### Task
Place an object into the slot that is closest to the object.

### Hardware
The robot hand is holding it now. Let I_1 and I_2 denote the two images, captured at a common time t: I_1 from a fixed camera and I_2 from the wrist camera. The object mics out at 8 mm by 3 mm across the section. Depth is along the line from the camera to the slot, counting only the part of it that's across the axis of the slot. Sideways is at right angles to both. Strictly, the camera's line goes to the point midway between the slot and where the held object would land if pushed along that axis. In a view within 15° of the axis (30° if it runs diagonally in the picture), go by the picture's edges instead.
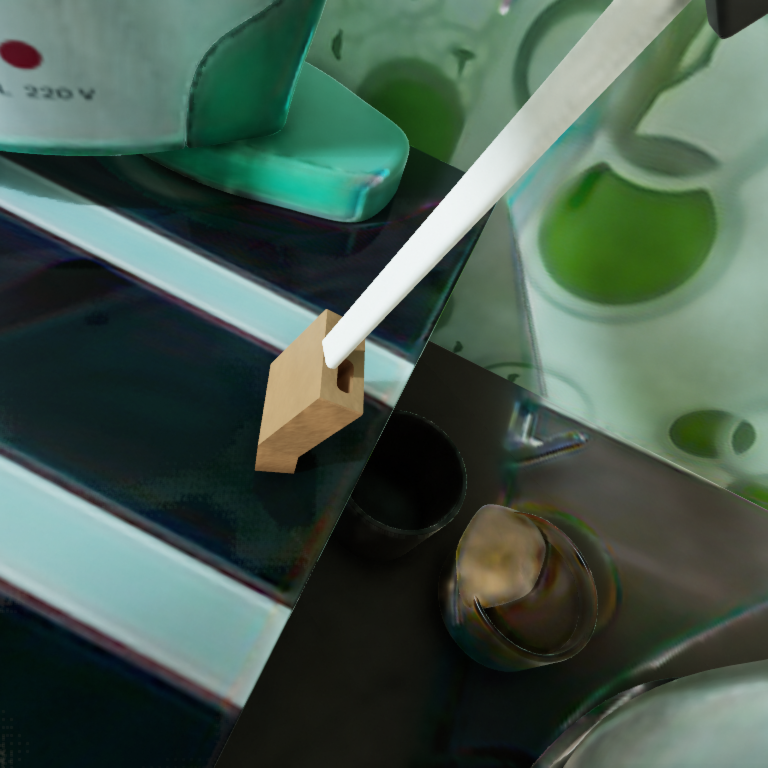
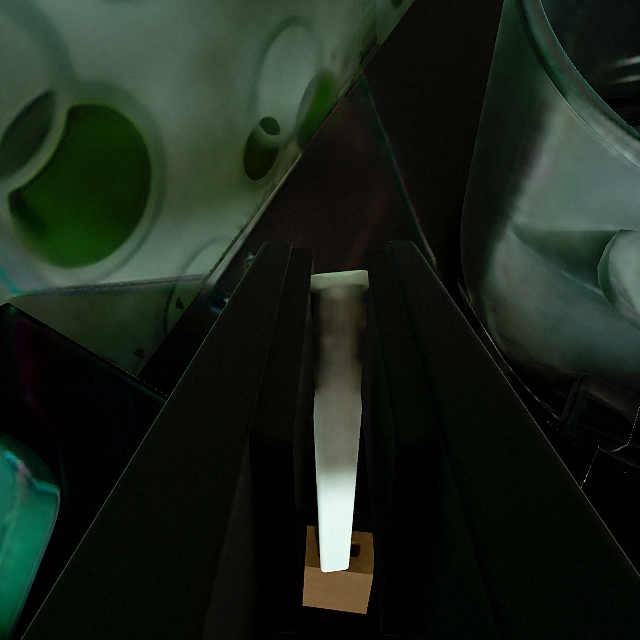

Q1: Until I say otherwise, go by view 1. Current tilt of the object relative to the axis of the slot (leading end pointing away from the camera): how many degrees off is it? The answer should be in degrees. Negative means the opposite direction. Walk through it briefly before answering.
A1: If it were straight, the object would be seen about 46° from end-on
It's seen about 43° from end-on
Its back end leans 46 - 43 = 3° towards the camera, so its leading end points away from the camera
=> +3
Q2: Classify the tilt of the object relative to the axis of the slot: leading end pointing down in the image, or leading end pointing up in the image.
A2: Down
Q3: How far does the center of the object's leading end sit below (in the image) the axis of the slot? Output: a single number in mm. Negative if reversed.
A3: -6.3
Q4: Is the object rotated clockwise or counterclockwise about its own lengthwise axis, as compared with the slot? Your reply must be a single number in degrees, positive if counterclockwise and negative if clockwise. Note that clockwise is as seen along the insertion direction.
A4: +14
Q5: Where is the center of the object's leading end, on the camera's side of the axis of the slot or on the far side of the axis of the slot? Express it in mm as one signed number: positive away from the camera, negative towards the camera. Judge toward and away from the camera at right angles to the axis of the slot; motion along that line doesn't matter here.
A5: -1.9
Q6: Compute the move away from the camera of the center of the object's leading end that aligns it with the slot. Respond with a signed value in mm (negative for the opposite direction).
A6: +1.9
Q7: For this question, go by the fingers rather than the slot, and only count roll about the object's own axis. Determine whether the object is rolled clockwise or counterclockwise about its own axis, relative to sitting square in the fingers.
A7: Counterclockwise
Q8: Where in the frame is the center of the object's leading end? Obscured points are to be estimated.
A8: [329, 353]
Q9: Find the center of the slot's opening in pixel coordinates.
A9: [345, 375]
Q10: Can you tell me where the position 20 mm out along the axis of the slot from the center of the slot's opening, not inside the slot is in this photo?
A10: [398, 334]
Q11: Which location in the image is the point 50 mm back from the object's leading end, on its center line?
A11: [473, 195]
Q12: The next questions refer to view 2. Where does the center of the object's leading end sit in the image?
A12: [334, 565]
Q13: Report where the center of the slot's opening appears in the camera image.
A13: [344, 548]
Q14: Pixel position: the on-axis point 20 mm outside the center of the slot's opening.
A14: [346, 514]
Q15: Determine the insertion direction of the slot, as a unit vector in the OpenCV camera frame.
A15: [0.00, 0.75, 0.66]
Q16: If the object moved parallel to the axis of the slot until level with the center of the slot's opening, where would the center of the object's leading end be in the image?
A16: [334, 568]
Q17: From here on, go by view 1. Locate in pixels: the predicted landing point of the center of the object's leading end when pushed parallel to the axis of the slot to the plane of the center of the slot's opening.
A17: [324, 358]
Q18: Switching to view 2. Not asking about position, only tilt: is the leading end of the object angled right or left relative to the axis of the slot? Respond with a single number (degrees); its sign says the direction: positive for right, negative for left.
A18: +1
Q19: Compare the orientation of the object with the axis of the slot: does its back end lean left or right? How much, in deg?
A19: Left, 1°
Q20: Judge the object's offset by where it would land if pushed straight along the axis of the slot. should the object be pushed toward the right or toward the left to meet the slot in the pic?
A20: toward the right
